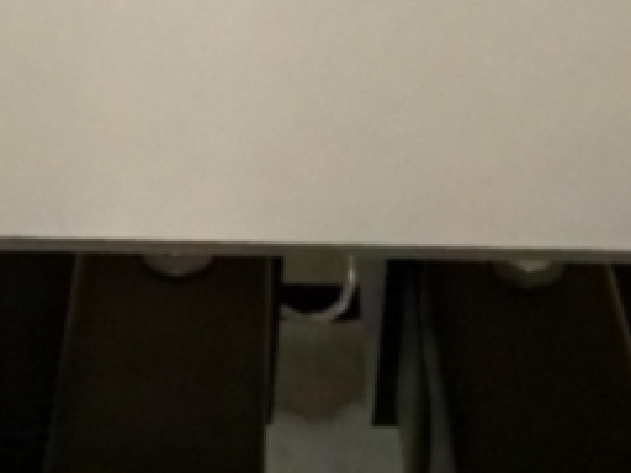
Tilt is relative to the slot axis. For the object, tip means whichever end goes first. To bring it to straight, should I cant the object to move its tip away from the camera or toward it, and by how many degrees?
Tip away from the camera, 8°
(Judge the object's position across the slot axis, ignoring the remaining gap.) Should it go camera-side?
No.
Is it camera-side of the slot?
Yes.
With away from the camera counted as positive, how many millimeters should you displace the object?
4.2 mm
